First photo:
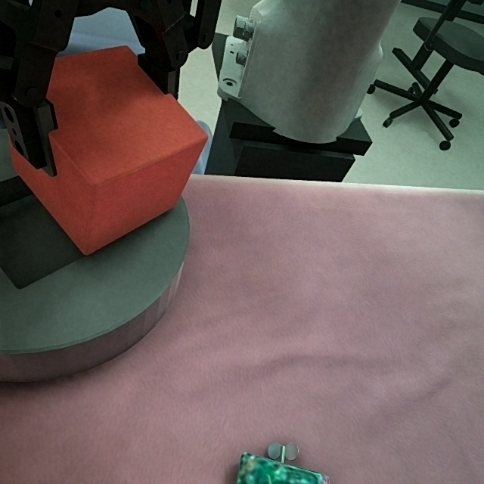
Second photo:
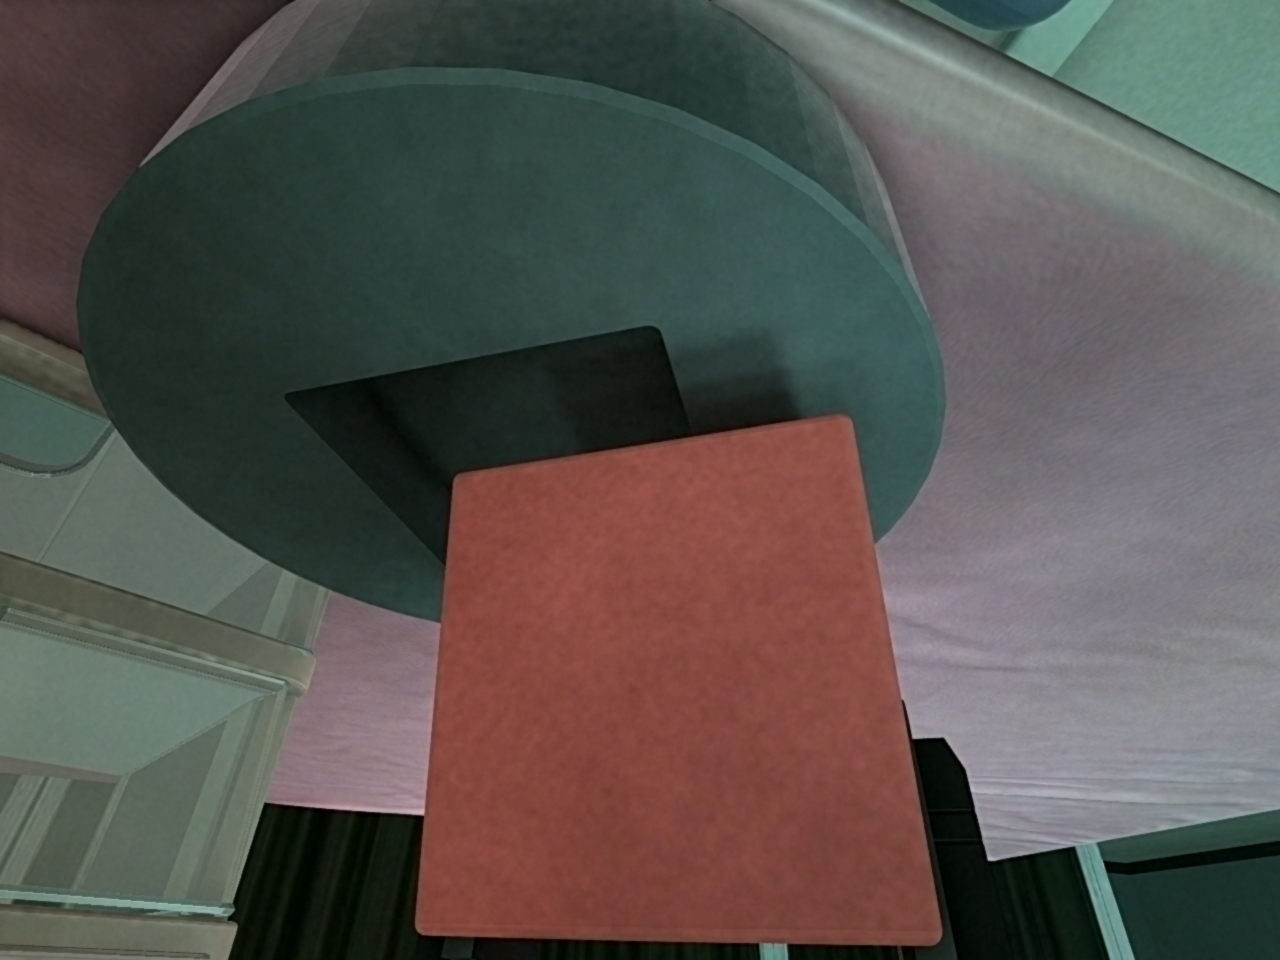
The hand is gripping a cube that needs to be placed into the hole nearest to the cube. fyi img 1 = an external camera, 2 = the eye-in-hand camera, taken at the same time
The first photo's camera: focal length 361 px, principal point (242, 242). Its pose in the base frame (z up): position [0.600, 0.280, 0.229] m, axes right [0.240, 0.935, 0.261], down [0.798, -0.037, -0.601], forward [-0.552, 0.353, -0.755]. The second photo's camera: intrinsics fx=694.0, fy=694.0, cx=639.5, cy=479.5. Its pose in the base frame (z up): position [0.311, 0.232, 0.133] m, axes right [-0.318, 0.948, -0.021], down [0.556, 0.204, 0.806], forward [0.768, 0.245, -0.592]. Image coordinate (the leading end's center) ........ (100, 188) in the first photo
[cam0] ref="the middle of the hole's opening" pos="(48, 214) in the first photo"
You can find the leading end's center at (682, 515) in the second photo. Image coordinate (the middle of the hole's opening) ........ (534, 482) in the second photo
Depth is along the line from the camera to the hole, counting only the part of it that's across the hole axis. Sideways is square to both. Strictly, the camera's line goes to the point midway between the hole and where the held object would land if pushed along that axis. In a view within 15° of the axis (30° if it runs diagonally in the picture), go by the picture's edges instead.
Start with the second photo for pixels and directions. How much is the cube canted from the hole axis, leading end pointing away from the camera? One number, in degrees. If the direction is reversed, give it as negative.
-12

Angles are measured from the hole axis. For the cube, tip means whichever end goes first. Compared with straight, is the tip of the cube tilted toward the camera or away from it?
The tip is tilted 12° toward the camera.

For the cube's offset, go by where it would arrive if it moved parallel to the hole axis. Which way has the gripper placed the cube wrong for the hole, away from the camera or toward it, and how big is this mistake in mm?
Toward the camera, 5 mm.

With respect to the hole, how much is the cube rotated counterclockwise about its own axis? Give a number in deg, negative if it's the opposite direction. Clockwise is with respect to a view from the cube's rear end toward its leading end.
+1

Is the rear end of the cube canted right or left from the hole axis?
Right

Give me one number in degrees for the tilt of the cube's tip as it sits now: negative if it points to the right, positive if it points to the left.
+4°

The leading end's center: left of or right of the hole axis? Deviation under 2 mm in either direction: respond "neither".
Right

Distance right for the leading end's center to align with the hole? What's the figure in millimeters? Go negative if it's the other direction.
-32
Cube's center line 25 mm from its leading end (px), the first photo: (104, 164)
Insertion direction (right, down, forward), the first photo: [-0.26, 0.60, 0.76]
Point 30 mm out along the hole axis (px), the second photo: (517, 605)
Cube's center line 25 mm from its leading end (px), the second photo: (689, 634)
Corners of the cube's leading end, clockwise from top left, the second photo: (448, 471), (850, 407), (853, 547), (585, 577)
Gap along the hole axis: 10 mm
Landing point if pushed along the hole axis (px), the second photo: (681, 477)
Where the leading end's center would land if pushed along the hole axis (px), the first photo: (100, 199)

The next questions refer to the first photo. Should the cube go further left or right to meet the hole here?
left

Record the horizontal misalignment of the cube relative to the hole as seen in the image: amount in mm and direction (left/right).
31 mm right
